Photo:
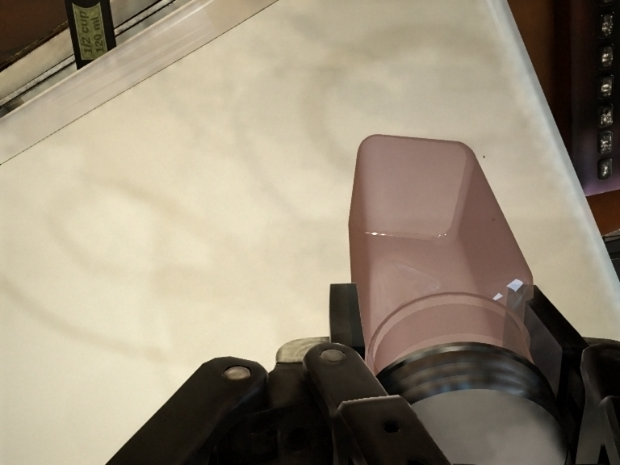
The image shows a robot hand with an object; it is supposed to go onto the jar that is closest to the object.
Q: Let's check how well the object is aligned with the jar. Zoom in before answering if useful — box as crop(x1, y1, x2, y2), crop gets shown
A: crop(270, 115, 620, 465)
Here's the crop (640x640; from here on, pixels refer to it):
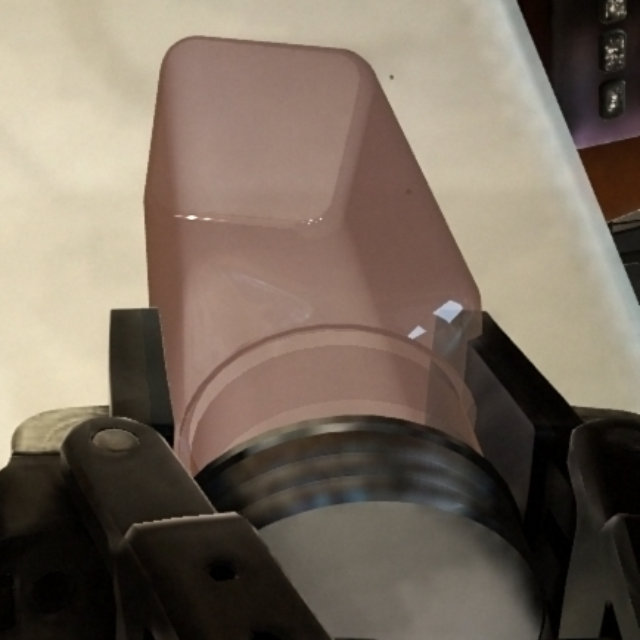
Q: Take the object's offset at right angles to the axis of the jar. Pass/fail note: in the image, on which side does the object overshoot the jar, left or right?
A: Left
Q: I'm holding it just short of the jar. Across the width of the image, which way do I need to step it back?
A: To the right.
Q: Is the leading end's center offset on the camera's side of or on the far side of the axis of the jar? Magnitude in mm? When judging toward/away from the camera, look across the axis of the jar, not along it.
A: Far side, 0.5 mm
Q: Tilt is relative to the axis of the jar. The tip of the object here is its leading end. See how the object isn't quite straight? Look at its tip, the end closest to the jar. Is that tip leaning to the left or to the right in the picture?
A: Left
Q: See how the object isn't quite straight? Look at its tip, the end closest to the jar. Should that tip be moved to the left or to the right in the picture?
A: Right
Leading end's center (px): (335, 553)
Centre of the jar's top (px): (344, 515)
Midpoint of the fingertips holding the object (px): (289, 374)
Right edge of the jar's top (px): (498, 496)
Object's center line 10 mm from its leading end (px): (350, 619)
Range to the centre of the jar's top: 15.3 cm
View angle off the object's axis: 48 degrees
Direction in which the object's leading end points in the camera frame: [0.03, -0.51, 0.86]
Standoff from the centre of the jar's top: 5.5 mm
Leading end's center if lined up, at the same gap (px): (350, 548)
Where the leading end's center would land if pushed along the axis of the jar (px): (330, 519)
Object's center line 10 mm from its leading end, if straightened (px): (347, 619)
